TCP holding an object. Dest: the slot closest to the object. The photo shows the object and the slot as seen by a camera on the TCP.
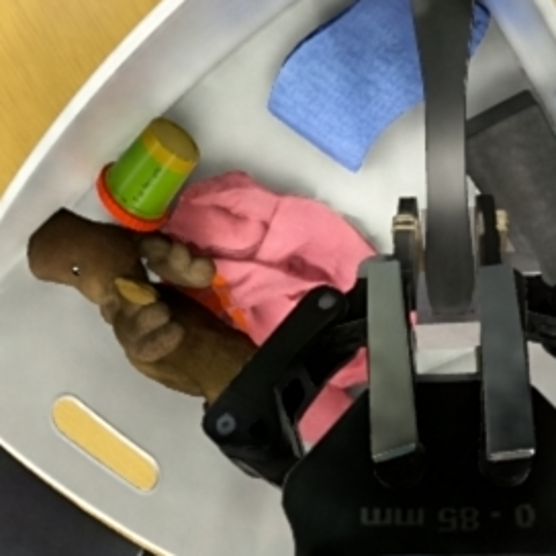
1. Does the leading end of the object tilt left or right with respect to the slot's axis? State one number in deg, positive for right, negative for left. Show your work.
Leading end at (450, 313)
50 mm back along its center line: (448, 225)
If it were straight, that would be at (445, 217)
The difference has a component of 2.5 px right
At about 2.59 px/mm, that's 2.5 / 2.59 = 1.0 mm
Its tail end leans asin(1.0 / 50) = 1° that way, so its leading end points left
Answer: -1
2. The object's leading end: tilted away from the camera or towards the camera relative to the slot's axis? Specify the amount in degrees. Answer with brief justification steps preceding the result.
Leading end at (450, 313)
50 mm back along its center line: (448, 225)
If it were straight, that would be at (445, 217)
The difference has a component of 7.4 px towards the camera
At about 1.33 px/mm, that's 7.4 / 1.33 = 5.6 mm
Its tail end leans asin(5.6 / 50) = 6° that way, so its leading end points away from the camera
Answer: Away, 6°
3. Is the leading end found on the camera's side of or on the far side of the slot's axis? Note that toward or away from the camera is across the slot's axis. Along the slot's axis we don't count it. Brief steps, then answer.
Leading end at (450, 313), slot at (451, 312)
Gap along the axis ≈ 2.2 mm
Pushed straight in, it lands at (450, 317)
Its miss has a component of 4.8 px towards the camera
Scale that way ≈ 1.46 px/mm
Offset = 4.8 / 1.46 = 3.3 mm
Answer: Camera's side
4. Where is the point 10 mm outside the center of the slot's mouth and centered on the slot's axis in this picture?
(450, 295)
